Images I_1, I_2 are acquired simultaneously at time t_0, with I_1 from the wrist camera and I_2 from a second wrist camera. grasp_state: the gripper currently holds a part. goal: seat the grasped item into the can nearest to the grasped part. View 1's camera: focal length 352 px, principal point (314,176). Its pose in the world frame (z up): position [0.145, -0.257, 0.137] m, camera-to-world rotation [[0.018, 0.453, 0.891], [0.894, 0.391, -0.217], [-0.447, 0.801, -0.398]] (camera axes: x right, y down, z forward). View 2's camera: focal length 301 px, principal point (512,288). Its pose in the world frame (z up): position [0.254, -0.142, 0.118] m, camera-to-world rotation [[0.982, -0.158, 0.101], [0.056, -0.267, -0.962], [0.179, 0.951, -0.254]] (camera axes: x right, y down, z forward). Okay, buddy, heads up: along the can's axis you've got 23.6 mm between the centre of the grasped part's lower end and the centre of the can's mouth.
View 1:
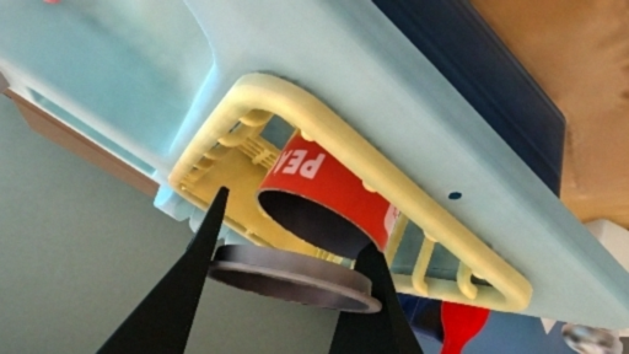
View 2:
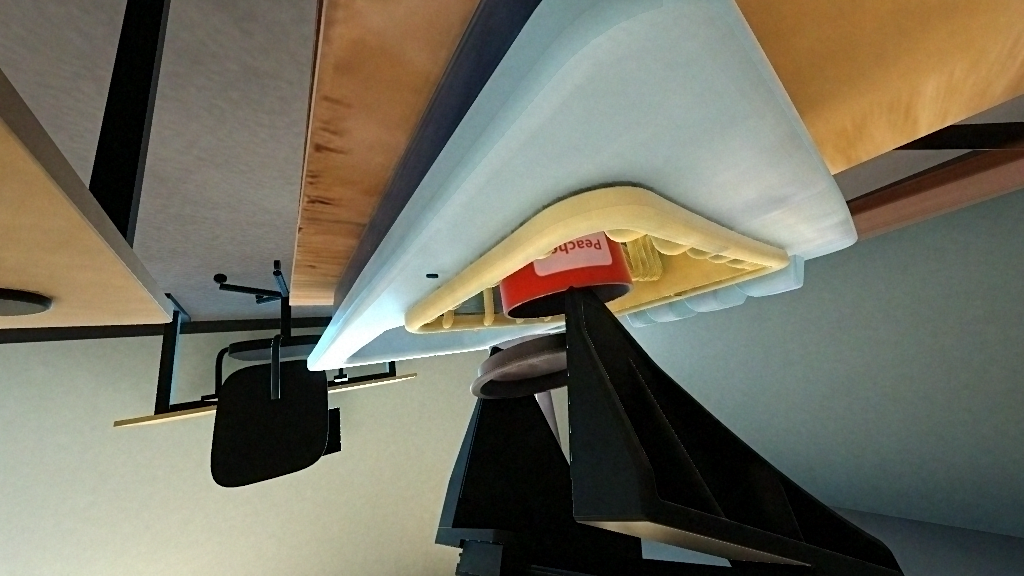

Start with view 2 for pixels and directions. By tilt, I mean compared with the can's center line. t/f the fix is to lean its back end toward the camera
false
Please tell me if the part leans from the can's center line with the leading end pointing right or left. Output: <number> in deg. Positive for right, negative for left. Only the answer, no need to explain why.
-4.4
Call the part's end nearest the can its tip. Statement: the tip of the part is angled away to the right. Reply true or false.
false
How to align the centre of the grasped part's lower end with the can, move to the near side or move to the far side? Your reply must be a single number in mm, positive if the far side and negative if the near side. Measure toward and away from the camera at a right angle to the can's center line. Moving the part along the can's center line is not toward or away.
6.5
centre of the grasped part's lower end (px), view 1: (293,269)
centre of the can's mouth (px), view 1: (316,227)
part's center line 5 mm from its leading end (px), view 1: (290,282)
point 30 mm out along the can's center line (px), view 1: (283,290)
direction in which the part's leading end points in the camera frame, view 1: [0.20, -0.88, 0.42]
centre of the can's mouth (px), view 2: (567,302)
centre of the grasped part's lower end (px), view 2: (541,358)
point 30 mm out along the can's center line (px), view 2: (582,366)
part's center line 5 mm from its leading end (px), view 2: (544,369)
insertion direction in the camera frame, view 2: [-0.18, -0.95, 0.25]
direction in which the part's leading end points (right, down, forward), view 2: [-0.21, -0.85, 0.49]
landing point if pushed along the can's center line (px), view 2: (531,308)
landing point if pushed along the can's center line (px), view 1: (321,215)
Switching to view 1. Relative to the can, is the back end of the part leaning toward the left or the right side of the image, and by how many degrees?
Toward the right side, 15.0 degrees
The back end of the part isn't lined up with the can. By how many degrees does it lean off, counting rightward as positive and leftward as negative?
+15.0°
